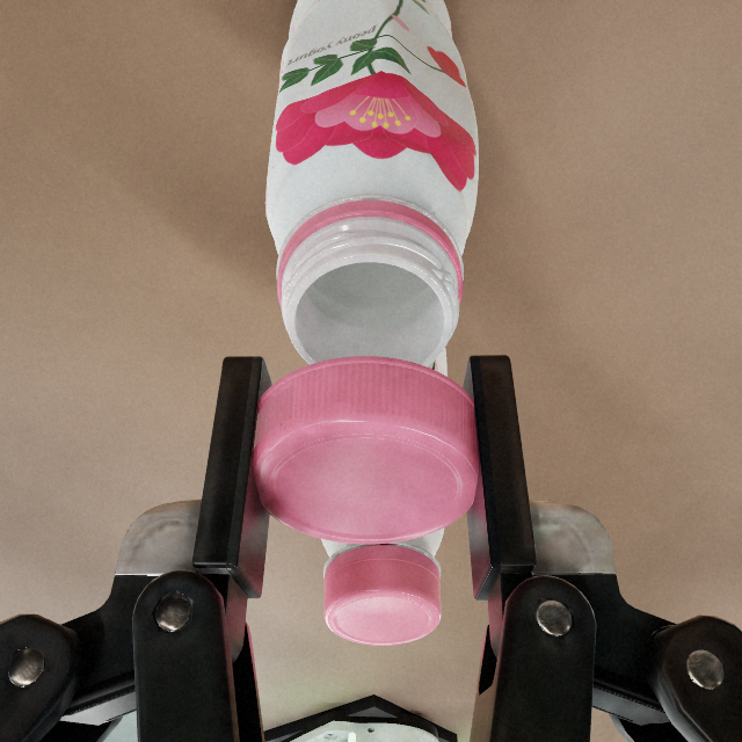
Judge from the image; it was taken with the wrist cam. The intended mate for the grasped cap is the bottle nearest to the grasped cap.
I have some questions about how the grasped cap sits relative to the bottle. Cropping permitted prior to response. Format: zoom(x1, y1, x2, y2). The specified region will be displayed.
zoom(140, 150, 550, 560)
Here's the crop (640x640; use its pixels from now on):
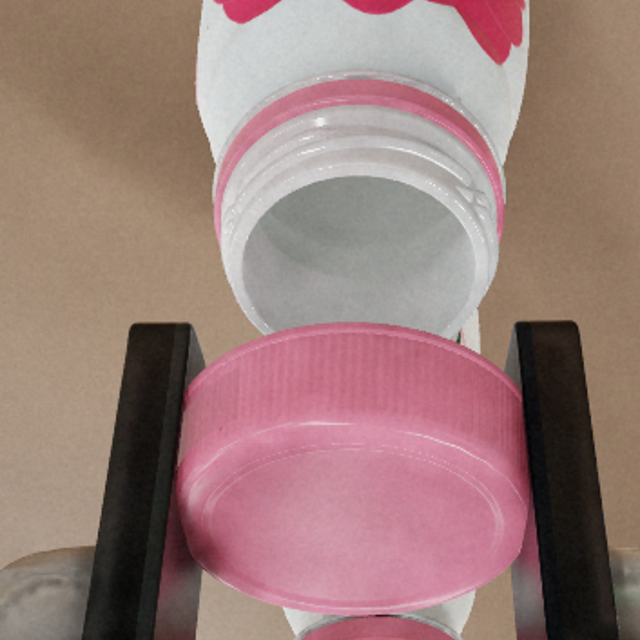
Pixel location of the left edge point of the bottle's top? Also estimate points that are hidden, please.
(226, 274)
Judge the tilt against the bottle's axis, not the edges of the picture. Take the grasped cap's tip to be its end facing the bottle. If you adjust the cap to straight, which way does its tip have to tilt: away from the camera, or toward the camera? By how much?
Away from the camera, 5 degrees
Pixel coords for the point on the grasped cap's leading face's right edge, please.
(533, 446)
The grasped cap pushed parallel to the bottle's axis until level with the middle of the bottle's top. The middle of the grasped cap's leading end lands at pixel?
(355, 295)
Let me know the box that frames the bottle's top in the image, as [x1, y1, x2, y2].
[226, 162, 490, 369]
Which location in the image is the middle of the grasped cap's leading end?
(354, 444)
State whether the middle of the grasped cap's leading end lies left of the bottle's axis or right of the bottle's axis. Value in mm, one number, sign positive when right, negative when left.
-0.5
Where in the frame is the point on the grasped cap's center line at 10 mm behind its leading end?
(352, 518)
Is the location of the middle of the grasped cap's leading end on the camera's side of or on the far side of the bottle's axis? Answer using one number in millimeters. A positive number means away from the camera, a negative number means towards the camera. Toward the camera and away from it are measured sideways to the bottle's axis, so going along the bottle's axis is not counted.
3.5
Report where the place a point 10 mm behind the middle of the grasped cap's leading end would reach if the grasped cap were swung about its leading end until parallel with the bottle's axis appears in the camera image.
(353, 513)
